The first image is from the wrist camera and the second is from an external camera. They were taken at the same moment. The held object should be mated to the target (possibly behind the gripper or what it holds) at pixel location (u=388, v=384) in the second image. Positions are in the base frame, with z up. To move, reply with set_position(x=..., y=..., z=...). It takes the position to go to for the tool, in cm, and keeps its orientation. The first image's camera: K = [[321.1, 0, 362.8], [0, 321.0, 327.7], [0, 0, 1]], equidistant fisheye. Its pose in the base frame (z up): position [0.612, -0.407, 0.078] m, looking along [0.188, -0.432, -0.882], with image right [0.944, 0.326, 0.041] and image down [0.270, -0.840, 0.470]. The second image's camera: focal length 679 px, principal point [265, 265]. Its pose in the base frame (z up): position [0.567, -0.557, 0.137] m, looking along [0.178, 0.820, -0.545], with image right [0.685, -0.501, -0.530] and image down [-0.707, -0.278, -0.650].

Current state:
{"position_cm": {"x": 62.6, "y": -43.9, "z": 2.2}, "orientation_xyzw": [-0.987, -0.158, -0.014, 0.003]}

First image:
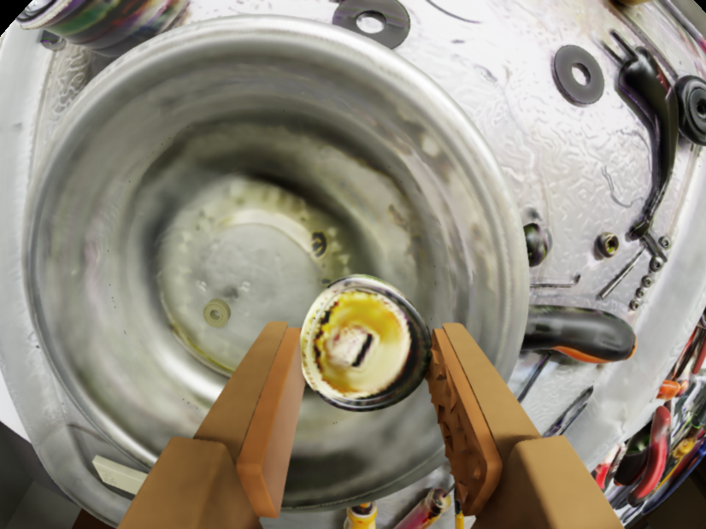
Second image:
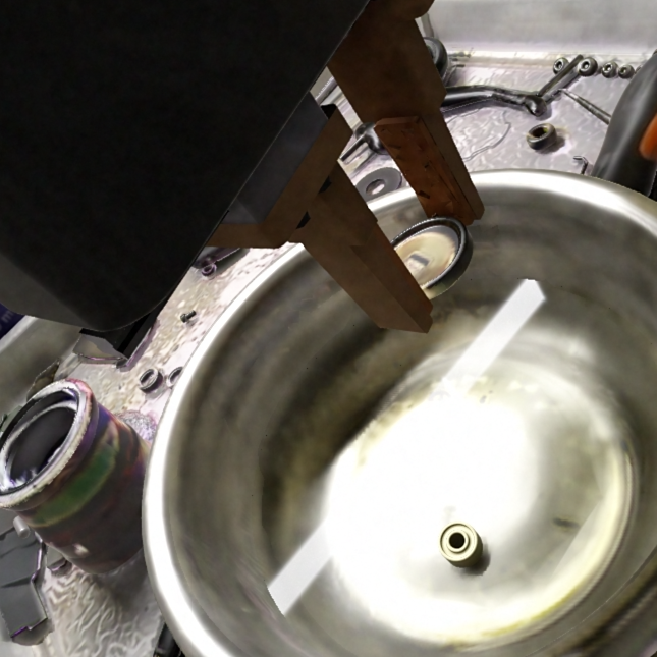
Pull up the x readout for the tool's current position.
62.6 cm
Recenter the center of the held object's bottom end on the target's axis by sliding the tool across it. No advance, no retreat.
set_position(x=59.7, y=-45.3, z=2.2)
